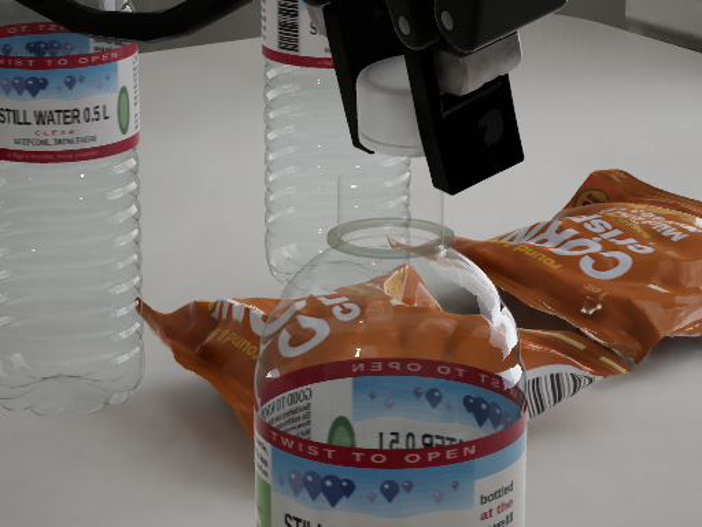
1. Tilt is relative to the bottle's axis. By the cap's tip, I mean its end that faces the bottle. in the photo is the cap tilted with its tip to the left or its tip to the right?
right
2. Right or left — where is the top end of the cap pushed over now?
It is pushed over to the left.
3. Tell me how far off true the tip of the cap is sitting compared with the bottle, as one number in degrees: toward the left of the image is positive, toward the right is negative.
-4°
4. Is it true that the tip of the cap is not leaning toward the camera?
Yes
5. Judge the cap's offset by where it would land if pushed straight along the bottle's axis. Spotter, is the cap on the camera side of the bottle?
No
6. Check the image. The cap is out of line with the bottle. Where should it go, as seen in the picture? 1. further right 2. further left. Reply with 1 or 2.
2
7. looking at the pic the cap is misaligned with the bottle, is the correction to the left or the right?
to the left
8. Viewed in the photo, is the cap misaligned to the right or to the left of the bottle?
Right
